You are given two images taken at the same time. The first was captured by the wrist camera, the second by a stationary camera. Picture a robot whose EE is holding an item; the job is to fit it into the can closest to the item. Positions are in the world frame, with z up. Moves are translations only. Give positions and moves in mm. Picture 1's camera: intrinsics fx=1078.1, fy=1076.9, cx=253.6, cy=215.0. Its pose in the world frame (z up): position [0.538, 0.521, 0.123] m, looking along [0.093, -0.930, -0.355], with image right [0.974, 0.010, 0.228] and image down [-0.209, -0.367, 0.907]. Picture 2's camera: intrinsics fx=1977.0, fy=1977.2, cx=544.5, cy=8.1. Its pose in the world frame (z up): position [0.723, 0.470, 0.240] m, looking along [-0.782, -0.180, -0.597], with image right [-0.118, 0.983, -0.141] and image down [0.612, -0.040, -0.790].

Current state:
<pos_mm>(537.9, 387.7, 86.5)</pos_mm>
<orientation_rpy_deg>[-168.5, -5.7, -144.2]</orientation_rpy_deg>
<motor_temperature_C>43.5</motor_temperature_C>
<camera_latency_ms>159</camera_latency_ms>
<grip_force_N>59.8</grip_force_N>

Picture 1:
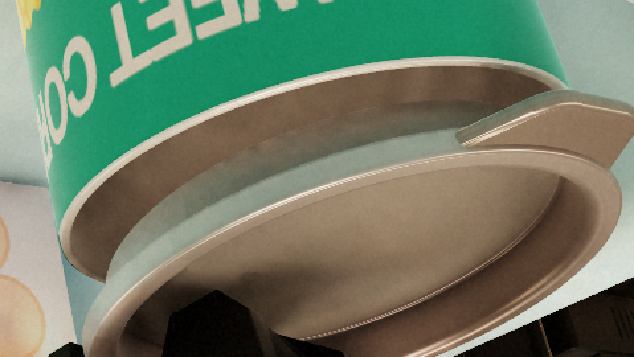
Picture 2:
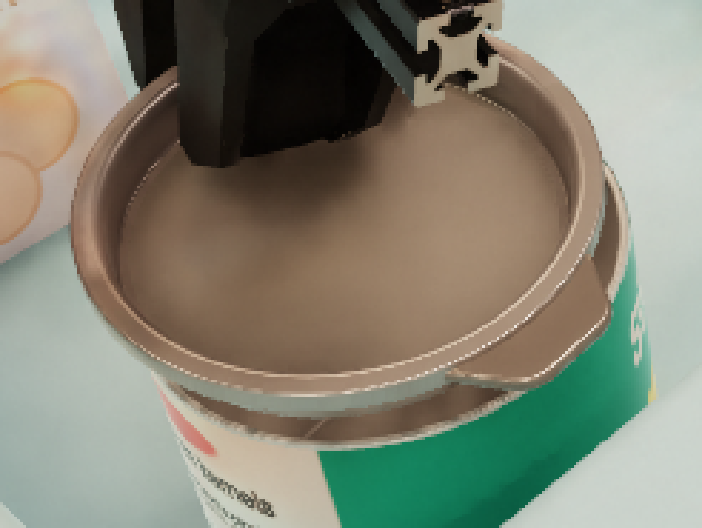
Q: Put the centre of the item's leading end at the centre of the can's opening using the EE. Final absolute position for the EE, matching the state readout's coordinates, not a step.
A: (536.9, 391.1, 82.8)

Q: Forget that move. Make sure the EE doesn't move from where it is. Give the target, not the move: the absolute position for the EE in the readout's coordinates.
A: (537.9, 387.7, 86.5)
